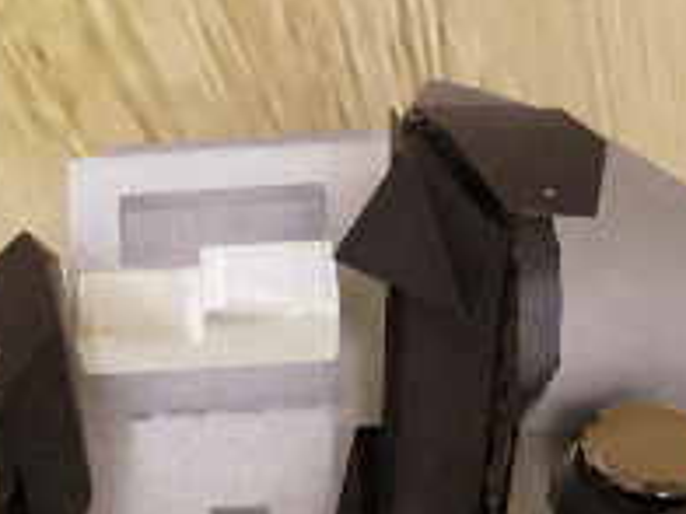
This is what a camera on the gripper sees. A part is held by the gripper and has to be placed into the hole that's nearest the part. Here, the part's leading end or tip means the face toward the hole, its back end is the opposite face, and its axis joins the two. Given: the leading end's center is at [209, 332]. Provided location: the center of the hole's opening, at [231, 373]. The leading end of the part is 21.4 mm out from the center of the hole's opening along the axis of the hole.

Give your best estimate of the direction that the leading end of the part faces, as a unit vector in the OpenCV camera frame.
[0.01, 0.51, 0.86]
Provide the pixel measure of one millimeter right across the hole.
8.1
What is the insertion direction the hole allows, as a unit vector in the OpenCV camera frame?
[-0.01, 0.24, 0.97]
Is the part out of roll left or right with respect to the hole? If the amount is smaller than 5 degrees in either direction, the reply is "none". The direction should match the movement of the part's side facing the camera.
none
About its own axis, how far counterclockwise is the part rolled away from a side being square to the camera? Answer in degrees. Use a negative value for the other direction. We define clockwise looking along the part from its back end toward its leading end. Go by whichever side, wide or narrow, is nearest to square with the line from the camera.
-4
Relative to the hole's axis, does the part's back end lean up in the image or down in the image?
Up
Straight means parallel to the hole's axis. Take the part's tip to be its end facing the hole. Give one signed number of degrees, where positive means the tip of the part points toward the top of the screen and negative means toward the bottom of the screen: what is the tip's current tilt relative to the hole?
-17
